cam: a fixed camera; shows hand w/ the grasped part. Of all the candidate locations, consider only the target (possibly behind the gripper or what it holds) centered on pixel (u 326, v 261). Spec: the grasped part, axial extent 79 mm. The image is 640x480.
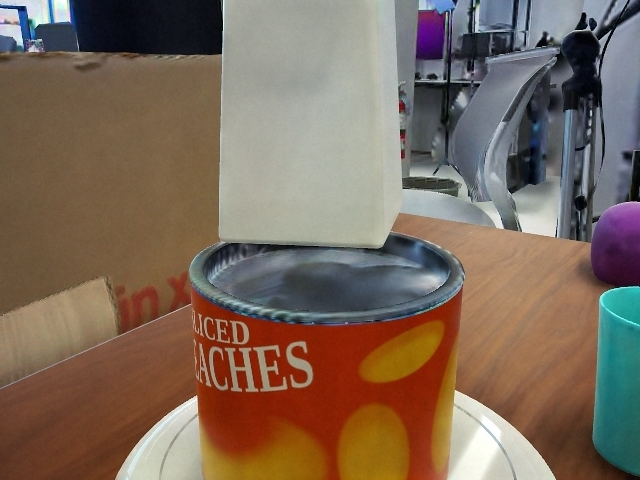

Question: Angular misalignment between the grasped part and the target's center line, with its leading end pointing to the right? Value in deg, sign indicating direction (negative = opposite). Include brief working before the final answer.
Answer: Leading end at [318, 224]
30 mm back along its center line: [313, 89]
If it were straight, that would be at [319, 89]
The difference has a component of 5.5 px to the left
At about 4.68 px/mm, that's 5.5 / 4.68 = 1.2 mm
Its upper end leans asin(1.2 / 30) = 2° that way, so its leading end points to the right
So: 2
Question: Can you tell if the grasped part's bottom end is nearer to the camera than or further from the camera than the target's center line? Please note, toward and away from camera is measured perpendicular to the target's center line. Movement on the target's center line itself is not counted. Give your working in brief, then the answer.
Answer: Leading end at [318, 224], target at [326, 261]
Gap along the axis ≈ 10.2 mm
Pushed straight in, it lands at [318, 266]
Its miss has a component of 5.4 px nearer to the camera
Scale that way ≈ 1.4 px/mm
Offset = 5.4 / 1.4 = 3.9 mm
So: Nearer
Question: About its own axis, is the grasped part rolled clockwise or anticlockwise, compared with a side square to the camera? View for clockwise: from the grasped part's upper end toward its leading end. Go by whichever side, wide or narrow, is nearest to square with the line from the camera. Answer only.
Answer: Clockwise
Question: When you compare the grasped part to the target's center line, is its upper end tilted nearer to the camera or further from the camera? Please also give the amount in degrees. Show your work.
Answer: If it were straight, the grasped part would be seen about 74° from end-on
It's seen about 75° from end-on
Its upper end leans 75 - 74 = 1° further from the camera, so its leading end points nearer to the camera
So: Further, 1°
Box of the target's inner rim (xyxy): [203, 228, 448, 309]
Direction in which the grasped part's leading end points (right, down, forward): [0.03, 0.96, 0.28]
